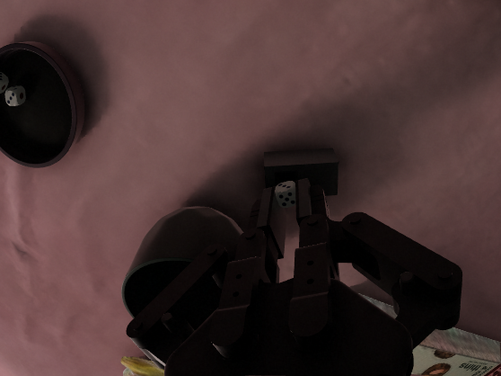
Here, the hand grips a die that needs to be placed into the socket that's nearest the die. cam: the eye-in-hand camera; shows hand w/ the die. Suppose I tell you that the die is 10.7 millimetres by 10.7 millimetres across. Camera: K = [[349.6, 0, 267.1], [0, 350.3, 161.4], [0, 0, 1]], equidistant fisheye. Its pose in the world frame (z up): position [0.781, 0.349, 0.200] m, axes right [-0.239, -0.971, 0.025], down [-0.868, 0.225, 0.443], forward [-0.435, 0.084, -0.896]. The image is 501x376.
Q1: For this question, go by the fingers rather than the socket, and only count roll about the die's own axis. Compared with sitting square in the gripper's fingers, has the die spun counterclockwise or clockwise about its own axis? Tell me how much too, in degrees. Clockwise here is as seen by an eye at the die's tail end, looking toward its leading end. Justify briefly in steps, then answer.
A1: Across its leading end, its midline runs from [278, 191] to [296, 186]
Square in the fingers, that would run from [278, 191] to [296, 187]
So it's rolled about 1° counterclockwise
=> 1° counterclockwise
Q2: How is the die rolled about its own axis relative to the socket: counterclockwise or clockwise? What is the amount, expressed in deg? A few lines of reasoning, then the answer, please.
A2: Across its leading end, its midline runs from [278, 191] to [296, 186]
Matched to the socket, that would run from [278, 189] to [297, 189]
So it's rolled about 17° counterclockwise
=> 17° counterclockwise
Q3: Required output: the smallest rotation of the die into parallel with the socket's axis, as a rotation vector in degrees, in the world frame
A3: [6, -3, 0]
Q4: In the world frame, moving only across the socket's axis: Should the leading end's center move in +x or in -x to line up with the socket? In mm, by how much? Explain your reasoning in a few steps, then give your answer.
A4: Move right ≈ 0.1 mm, along [-0.09, -1.00, 0.00]
Move away from the camera ≈ -0.3 mm, along [-1.00, 0.09, 0.00]
x: 0.1 × -0.09 + -0.3 × -1.0 = 0.3 mm
=> 0.3 mm +x
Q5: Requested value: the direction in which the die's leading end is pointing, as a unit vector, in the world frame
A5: [-0.05, -0.10, -0.99]
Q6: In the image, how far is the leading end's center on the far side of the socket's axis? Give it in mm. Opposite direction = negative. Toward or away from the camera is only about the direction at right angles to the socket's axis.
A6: 0.3
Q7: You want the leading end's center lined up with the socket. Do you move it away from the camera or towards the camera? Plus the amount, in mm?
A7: 0.3 mm towards
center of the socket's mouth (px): [286, 181]
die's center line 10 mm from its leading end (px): [287, 198]
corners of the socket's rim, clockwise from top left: [276, 173], [296, 171], [296, 189], [277, 190]
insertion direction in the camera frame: [-0.03, -0.44, 0.90]
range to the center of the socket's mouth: 20.2 cm
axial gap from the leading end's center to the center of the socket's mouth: 8.5 mm
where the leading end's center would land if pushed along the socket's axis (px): [286, 181]
